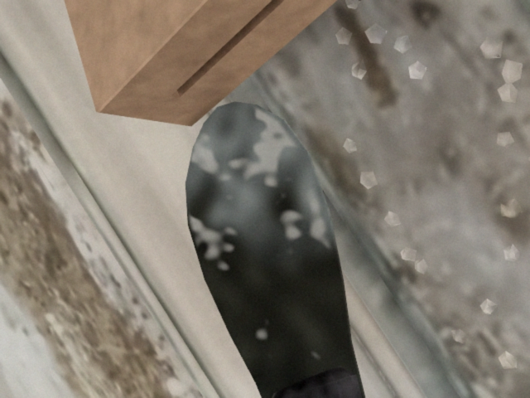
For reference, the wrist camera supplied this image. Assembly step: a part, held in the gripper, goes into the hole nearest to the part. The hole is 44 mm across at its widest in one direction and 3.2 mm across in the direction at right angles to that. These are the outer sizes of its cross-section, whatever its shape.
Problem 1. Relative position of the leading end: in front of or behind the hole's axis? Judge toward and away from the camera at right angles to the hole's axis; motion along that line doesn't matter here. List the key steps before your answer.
Leading end at (218, 107), hole at (225, 49)
Gap along the axis ≈ 3.2 mm
Pushed straight in, it lands at (215, 97)
Its miss has a component of 41.4 px away from the viewer
Scale that way ≈ 1.9 px/mm
Offset = 41.4 / 1.9 = 21.8 mm
Answer: Behind

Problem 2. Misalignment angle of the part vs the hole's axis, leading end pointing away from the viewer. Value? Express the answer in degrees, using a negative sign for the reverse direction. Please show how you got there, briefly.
If it were straight, the part would be seen about 62° from end-on
It's seen about 57° from end-on
Its back end leans 62 - 57 = 5° toward the viewer, so its leading end points away from the viewer
Answer: +5

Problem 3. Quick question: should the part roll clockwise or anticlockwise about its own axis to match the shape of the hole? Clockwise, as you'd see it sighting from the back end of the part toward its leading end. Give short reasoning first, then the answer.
Across its leading end, its midline runs from (206, 115) to (230, 98)
Matched to the hole, that would run from (208, 115) to (228, 98)
So it's rolled about 11° clockwise
Answer: Anticlockwise

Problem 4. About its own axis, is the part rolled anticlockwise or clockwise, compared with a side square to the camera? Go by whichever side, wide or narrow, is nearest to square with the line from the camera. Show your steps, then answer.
Across its leading end, its midline runs from (206, 115) to (230, 98)
Square to the camera, that would run from (203, 111) to (233, 102)
So it's rolled about 29° anticlockwise
Answer: Anticlockwise

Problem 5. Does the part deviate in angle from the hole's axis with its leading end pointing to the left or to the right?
Right

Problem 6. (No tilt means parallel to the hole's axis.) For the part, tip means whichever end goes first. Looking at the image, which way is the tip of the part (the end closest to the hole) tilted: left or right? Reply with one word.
right
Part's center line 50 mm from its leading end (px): (269, 264)
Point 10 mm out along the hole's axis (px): (237, 82)
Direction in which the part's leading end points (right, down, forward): [-0.29, -0.87, 0.40]
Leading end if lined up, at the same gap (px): (229, 59)
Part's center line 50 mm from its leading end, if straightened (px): (276, 267)
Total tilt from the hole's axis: 5°
